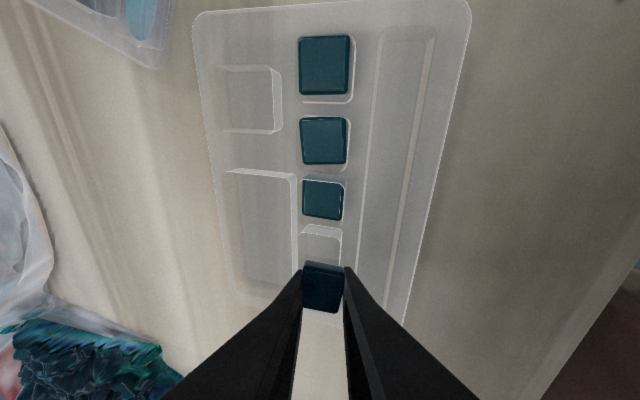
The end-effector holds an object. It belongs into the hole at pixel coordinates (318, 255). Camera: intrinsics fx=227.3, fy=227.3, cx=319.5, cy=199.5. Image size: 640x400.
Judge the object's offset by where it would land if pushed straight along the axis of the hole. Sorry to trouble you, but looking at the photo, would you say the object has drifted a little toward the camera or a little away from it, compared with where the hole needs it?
away
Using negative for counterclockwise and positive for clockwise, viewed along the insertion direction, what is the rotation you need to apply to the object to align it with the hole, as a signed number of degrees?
-8°
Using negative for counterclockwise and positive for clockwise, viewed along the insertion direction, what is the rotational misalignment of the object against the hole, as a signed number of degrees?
+8°
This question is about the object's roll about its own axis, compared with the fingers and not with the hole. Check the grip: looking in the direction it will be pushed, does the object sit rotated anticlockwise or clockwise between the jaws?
It sits rotated clockwise between the jaws.
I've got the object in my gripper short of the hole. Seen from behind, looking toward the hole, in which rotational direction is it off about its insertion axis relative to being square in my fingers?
Clockwise
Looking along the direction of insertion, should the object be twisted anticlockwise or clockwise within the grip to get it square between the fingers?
anticlockwise
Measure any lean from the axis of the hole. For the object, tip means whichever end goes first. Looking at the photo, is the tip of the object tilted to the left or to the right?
To the left.
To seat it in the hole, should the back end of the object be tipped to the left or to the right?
left
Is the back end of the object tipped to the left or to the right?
right
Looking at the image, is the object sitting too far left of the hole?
No
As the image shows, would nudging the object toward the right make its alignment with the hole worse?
Yes
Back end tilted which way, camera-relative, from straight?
Toward the camera.
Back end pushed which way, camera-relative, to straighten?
Away from the camera.
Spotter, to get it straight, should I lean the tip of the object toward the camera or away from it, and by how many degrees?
Toward the camera, 17°
